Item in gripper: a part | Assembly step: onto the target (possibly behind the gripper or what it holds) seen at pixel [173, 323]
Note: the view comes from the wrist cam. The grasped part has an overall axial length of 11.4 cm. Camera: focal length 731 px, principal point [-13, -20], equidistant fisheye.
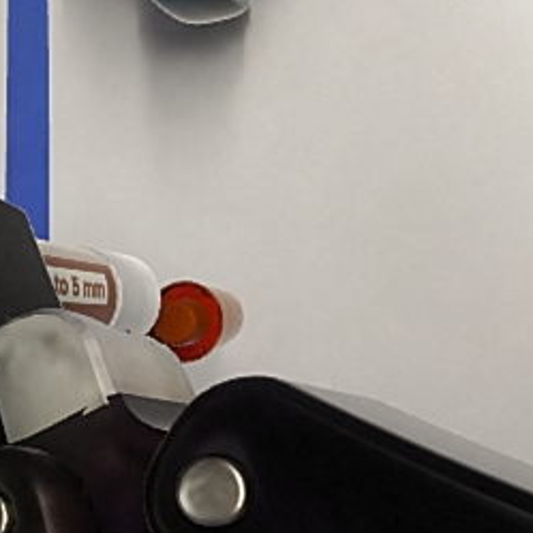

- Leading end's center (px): [117, 300]
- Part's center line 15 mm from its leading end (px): [78, 297]
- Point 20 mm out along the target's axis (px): [133, 327]
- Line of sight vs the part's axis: 27°
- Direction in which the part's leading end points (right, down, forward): [0.60, 0.39, 0.70]
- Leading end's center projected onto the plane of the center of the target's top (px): [165, 299]
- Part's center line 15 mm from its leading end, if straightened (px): [78, 301]
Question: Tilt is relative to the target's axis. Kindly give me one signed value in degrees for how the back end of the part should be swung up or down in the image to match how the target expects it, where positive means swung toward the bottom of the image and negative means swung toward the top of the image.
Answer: +2°
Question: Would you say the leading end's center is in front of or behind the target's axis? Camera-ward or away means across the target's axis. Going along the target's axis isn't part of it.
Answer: Behind
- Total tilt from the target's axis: 2°
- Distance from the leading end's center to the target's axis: 6 mm
